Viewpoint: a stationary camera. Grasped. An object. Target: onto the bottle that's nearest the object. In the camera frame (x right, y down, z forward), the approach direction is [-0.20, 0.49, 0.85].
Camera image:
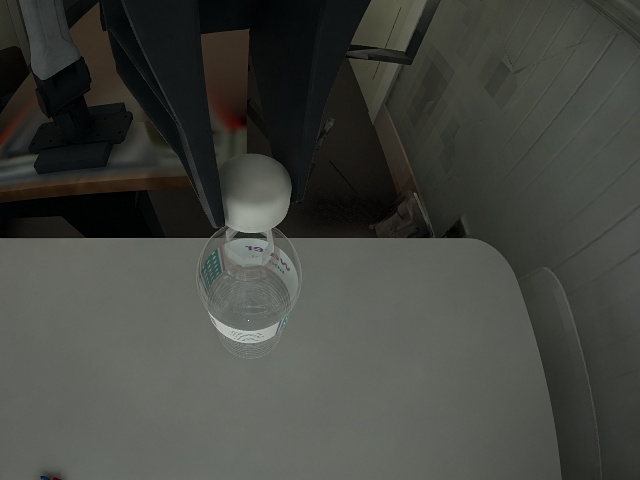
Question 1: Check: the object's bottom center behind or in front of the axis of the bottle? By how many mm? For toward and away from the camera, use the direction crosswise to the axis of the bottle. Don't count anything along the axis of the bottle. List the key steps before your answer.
Bottom at x=251, y=200, bottle at x=249, y=236
Gap along the axis ≈ 33.1 mm
Pushed straight on, it lands at x=249, y=243
Its miss has a component of 6.3 px toward the viewer
Scale that way ≈ 1.88 px/mm
Offset = 6.3 / 1.88 = 3.4 mm
=> in front, 3.4 mm
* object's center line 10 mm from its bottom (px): x=252, y=183
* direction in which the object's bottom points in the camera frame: [-0.22, 0.51, 0.83]
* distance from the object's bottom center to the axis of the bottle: 3.4 mm
